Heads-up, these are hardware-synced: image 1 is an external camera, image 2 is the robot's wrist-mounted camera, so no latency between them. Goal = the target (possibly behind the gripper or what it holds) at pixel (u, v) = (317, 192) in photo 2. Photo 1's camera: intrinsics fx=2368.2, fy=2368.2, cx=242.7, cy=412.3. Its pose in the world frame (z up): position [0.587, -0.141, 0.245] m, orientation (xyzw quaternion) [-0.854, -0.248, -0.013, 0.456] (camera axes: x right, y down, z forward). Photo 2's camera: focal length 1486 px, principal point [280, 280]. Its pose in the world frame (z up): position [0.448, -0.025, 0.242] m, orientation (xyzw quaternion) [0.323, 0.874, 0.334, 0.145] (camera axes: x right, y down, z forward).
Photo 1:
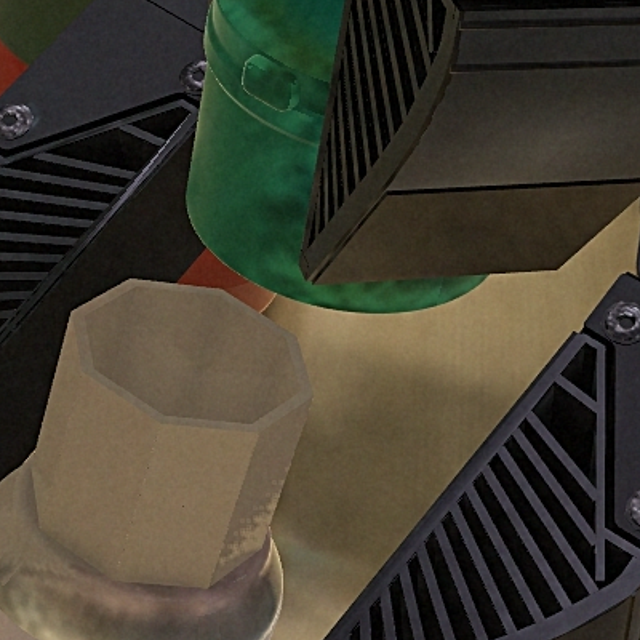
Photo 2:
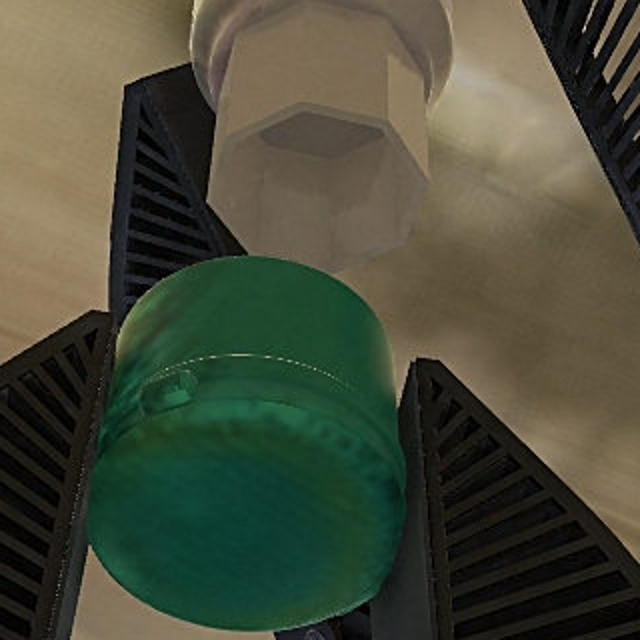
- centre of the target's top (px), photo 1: [193, 353]
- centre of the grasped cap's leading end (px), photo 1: [344, 218]
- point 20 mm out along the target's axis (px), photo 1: [238, 202]
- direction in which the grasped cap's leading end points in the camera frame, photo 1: [-0.14, 0.77, 0.62]
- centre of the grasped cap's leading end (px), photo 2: [254, 368]
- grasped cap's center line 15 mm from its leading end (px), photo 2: [248, 455]
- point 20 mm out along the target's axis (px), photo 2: [314, 302]
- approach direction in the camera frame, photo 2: [0.04, -0.68, 0.74]
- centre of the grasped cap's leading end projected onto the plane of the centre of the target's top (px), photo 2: [263, 243]
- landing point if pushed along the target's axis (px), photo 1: [288, 387]
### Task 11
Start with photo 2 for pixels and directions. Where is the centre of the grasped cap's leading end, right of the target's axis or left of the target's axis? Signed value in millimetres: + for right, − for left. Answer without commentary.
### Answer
-6.5
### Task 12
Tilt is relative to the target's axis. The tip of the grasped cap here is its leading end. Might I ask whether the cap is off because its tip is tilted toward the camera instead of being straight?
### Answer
No
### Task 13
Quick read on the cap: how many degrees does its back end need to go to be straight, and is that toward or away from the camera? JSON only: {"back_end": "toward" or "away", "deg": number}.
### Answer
{"back_end": "away", "deg": 6}
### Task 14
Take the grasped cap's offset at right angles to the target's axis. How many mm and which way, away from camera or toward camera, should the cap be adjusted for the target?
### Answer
8.9 mm toward the camera.
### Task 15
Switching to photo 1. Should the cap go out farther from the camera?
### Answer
Yes
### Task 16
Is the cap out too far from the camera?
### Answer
No
